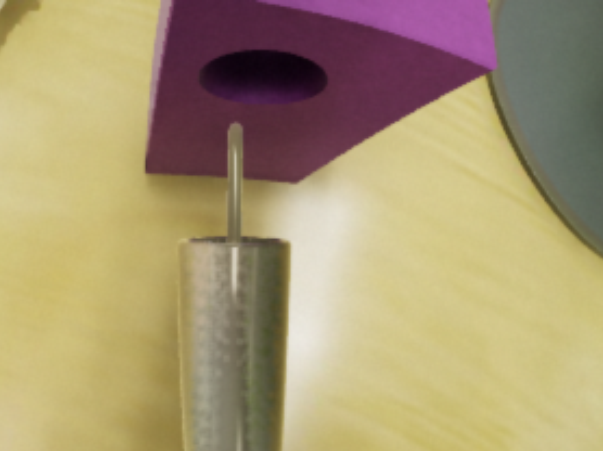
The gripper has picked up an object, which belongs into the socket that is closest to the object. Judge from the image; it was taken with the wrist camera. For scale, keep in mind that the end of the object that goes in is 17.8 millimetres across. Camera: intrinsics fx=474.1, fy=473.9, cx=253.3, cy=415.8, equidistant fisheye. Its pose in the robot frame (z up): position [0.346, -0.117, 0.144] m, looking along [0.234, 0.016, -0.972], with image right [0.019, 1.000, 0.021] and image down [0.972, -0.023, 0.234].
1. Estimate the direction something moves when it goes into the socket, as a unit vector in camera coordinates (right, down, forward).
[0.02, -0.97, -0.23]
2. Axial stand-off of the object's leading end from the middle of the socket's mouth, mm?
9.4 mm
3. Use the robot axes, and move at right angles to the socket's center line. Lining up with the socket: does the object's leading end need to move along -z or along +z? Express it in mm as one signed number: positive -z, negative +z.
+3.0
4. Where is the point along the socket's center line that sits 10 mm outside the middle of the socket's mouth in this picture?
[261, 133]
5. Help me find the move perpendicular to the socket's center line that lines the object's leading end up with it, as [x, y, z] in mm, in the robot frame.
[0.2, 4.0, -3.0]
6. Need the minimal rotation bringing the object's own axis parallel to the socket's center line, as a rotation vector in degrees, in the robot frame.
[0, -11, -1]
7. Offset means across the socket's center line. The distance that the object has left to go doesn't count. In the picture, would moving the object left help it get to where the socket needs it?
No
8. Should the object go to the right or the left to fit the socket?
It should go to the right.
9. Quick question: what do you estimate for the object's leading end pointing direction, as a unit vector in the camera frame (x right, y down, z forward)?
[0.02, -0.91, -0.42]
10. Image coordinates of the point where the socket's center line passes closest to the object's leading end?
[261, 130]
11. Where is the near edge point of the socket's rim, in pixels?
[265, 49]
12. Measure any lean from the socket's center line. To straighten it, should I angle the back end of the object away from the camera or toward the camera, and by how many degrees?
Toward the camera, 11 degrees
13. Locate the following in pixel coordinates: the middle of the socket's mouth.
[263, 80]
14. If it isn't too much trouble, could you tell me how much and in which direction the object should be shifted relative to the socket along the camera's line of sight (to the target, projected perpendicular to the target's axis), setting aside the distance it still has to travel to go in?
3.0 mm away from the camera
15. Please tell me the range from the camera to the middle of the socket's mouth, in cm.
8.3 cm
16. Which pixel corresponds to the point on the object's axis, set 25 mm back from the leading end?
[234, 279]
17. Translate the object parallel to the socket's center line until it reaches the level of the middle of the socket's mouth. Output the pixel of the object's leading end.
[238, 71]
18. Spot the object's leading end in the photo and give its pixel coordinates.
[236, 123]
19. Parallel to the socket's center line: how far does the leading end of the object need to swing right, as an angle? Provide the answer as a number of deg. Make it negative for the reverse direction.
+1
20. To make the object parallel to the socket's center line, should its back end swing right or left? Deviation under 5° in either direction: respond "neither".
neither
